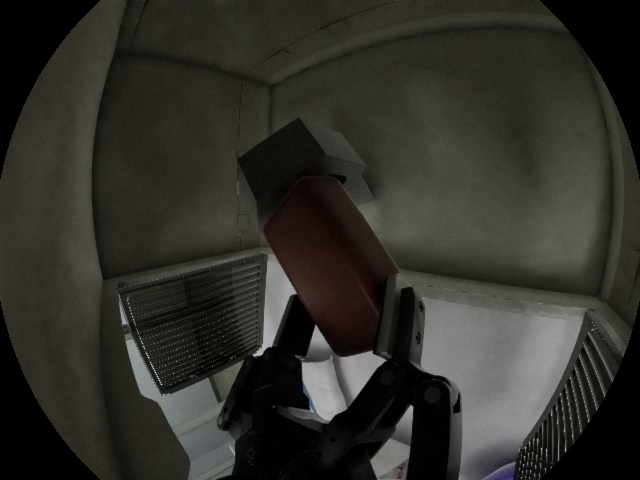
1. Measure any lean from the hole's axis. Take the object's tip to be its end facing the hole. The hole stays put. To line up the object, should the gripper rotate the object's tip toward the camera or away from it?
Rotate the tip 1.8° away from the camera.
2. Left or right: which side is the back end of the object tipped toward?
Right
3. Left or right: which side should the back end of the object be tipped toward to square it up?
Left
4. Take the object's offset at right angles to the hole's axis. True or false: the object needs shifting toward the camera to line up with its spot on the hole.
False
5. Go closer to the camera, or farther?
Farther.
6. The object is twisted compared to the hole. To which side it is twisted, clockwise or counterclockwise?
Counterclockwise
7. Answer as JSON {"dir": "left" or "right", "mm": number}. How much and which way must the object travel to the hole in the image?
{"dir": "right", "mm": 9.5}
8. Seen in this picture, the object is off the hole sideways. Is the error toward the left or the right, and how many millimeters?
Toward the left, 9.5 mm
